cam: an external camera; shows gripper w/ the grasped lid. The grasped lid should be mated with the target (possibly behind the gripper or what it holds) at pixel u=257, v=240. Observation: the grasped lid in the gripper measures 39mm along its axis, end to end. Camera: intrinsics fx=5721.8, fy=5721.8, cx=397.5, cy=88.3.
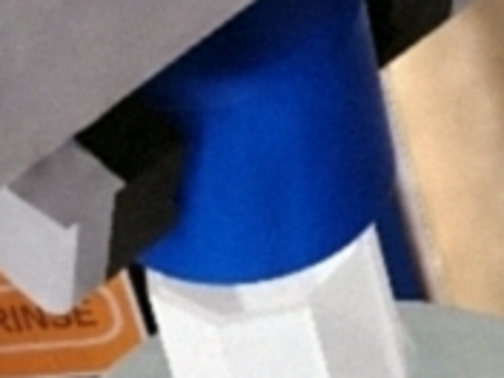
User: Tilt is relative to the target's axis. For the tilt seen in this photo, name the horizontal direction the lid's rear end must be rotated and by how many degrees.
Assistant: Left, 2°
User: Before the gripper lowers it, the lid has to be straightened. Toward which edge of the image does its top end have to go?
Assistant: Left
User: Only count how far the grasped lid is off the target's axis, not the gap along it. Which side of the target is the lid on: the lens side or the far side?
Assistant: the far side
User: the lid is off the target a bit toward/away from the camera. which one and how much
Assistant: away, 4.0 mm
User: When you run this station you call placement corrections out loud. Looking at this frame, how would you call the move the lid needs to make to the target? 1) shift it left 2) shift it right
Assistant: 1
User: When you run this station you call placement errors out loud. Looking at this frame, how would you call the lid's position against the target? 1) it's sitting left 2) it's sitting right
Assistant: 2
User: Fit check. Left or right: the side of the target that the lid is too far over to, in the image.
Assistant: Right
